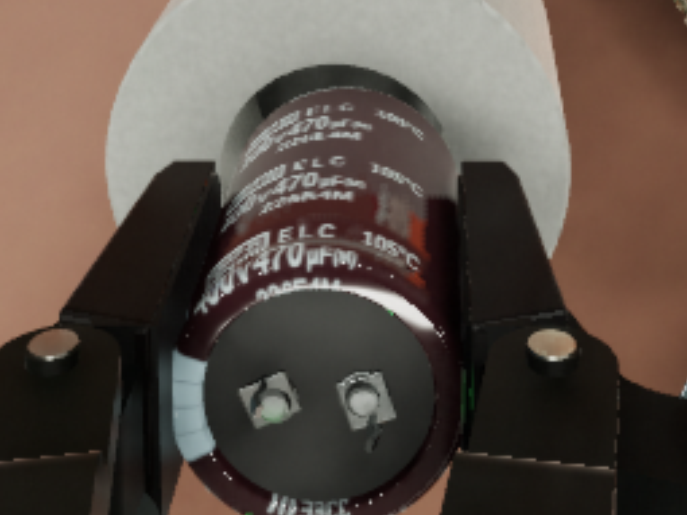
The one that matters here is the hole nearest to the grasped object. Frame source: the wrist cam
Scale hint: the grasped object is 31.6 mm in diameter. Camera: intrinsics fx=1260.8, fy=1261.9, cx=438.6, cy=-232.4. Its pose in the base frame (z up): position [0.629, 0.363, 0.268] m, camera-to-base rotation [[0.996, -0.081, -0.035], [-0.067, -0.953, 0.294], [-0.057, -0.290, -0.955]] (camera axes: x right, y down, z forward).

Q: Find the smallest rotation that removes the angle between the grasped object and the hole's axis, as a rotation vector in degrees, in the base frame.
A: [3, -2, -1]
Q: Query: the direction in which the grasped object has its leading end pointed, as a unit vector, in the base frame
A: [-0.03, 0.42, -0.91]
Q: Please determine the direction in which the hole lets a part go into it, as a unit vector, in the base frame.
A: [0.00, 0.46, -0.89]
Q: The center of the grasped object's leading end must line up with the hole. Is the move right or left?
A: left
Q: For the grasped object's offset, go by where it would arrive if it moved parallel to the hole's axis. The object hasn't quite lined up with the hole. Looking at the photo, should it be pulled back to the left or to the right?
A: It should be pulled back to the left.
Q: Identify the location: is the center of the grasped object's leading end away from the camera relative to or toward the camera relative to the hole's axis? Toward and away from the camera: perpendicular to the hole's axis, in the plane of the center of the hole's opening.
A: toward
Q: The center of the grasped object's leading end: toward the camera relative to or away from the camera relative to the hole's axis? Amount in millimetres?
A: 0.7 mm toward
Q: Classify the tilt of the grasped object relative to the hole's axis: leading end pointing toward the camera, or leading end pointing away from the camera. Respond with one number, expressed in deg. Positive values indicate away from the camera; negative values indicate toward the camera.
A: 3
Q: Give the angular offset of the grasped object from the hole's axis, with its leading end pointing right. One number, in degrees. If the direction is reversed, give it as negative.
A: -1
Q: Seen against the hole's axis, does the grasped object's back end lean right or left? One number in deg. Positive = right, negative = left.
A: 1
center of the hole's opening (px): [337, 174]
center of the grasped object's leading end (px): [347, 192]
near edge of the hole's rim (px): [357, 66]
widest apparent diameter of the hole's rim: 235 px
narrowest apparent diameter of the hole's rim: 215 px
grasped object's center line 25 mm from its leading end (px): [333, 289]
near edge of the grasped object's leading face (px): [367, 85]
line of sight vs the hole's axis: 29°
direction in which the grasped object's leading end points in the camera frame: [-0.01, -0.13, 0.99]
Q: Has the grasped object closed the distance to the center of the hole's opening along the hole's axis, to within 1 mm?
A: no
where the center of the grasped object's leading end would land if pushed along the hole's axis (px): [350, 172]
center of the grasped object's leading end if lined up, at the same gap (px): [333, 194]
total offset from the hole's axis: 2.0 mm
